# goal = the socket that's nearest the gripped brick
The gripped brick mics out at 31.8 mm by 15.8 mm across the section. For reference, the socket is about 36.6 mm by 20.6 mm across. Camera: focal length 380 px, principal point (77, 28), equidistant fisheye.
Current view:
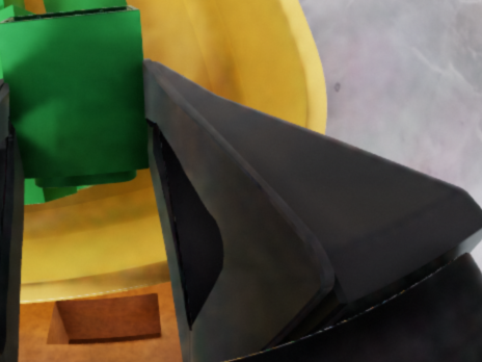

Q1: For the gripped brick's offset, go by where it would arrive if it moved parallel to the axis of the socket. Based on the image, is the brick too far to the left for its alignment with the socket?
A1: No
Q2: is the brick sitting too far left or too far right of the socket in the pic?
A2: too far right
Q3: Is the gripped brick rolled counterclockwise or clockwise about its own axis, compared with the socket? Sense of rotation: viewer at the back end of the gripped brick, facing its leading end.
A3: counterclockwise
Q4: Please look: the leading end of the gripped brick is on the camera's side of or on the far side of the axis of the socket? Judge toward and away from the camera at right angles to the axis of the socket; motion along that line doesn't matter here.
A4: far side
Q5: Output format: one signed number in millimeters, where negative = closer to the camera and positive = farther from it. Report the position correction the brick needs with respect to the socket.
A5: -2.6
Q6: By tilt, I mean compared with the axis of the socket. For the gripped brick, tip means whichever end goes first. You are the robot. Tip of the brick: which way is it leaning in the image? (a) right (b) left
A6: b
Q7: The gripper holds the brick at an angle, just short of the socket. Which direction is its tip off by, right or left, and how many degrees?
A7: Left, 5 degrees
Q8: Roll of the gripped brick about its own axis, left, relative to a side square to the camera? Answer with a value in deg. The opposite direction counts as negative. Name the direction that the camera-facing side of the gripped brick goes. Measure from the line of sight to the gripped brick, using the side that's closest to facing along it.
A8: 3
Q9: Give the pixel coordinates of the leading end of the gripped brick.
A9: (85, 176)
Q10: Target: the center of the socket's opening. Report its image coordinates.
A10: (104, 319)
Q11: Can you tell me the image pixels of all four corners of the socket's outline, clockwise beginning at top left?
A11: (54, 301), (157, 292), (161, 337), (45, 344)
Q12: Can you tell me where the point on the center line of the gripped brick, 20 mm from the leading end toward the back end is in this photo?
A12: (78, 106)
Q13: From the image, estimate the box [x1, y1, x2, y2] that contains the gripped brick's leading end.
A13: [35, 163, 136, 189]
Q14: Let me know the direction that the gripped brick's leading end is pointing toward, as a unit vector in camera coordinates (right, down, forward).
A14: [0.10, 0.99, 0.12]
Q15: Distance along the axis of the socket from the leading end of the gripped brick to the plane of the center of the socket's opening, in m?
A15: 0.0572 m
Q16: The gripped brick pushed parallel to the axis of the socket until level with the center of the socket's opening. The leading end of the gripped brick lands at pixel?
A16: (115, 311)
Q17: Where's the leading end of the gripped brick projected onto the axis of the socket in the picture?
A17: (70, 184)
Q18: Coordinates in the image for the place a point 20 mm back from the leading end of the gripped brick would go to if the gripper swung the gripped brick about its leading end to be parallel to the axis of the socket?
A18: (71, 107)
